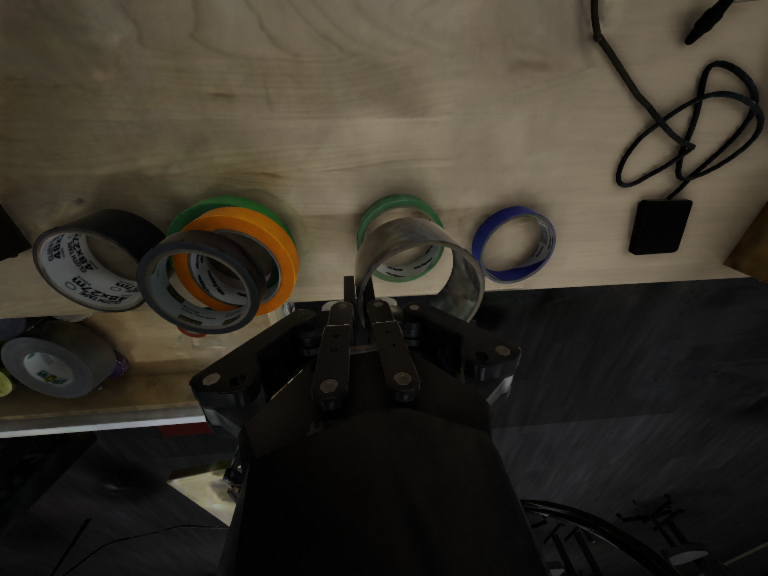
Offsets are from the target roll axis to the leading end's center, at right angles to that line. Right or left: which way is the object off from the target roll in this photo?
It's off to the left.
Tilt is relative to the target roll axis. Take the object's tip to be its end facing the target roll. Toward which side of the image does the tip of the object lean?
Left
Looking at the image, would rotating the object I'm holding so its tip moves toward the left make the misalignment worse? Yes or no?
Yes
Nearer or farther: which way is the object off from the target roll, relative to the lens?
Nearer
